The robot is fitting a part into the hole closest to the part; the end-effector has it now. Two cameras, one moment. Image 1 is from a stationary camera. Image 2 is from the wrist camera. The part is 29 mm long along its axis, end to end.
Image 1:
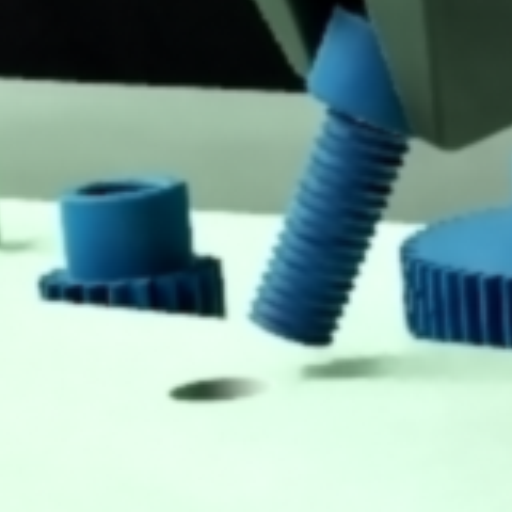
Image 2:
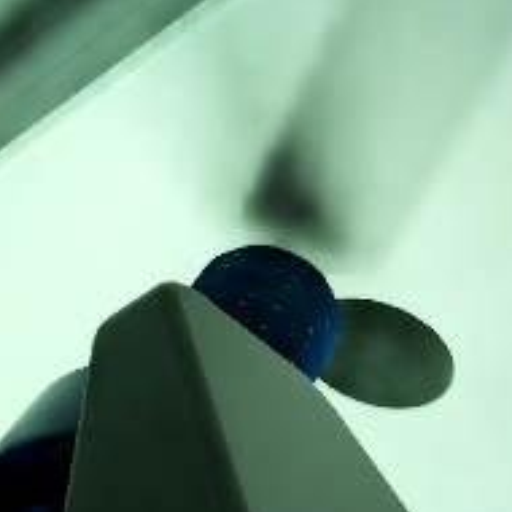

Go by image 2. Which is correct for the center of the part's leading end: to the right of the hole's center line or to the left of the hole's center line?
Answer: Left

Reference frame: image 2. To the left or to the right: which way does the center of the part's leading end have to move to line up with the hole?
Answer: Right

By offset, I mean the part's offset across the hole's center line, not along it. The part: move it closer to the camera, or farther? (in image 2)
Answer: Farther

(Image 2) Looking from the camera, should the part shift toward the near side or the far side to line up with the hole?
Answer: Far side

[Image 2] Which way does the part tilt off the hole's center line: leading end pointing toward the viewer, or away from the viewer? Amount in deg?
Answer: Away, 25°

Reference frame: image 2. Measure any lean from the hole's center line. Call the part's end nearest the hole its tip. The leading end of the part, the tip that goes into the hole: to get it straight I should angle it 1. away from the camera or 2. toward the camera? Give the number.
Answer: 2
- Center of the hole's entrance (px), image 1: x=221, y=388
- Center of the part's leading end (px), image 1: x=288, y=329
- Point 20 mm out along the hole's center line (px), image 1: x=200, y=160
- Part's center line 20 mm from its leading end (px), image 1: x=369, y=119
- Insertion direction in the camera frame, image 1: [0.09, 0.97, 0.21]
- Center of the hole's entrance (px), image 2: x=373, y=355
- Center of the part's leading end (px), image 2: x=266, y=312
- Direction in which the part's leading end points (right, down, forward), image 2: [0.30, -0.36, 0.88]
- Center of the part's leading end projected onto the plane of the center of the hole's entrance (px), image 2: x=286, y=263
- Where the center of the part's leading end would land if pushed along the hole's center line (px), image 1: x=292, y=370
